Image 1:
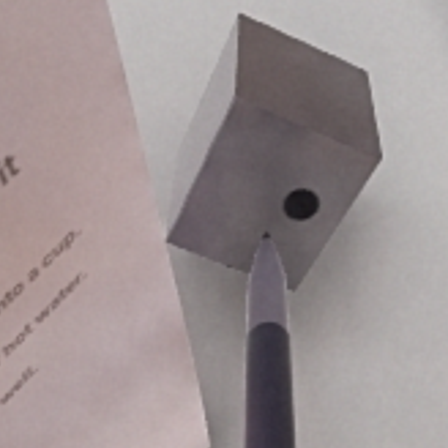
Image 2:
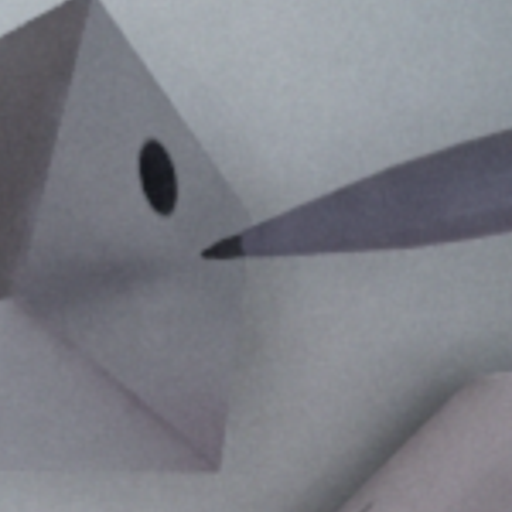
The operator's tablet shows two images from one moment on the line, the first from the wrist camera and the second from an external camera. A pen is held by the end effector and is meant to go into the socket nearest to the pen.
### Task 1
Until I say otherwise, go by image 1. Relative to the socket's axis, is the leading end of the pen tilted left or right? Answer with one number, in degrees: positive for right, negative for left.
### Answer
0

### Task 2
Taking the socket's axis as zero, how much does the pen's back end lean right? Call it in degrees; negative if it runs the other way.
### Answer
0

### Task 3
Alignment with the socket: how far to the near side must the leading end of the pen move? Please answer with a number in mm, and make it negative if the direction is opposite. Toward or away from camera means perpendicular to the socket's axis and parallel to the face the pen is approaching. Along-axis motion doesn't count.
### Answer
5.8

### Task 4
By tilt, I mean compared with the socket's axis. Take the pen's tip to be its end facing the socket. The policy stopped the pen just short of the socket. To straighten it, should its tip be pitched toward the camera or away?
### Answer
Its tip should be pitched toward the camera.

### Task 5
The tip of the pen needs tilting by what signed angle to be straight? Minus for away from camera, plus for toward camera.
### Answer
+5°
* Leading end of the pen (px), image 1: x=266, y=232
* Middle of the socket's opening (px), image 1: x=301, y=205
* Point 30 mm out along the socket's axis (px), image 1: x=305, y=288
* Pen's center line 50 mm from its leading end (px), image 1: x=267, y=367
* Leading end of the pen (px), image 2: x=202, y=254
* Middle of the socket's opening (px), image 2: x=158, y=177
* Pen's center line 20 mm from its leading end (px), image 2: x=418, y=204
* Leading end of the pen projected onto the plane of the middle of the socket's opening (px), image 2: x=192, y=256
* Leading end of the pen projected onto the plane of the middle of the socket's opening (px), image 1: x=266, y=230

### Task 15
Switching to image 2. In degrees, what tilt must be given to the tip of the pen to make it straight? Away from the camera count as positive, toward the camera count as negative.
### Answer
-5°

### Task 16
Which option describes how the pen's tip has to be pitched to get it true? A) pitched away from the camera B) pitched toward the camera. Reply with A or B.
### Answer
B
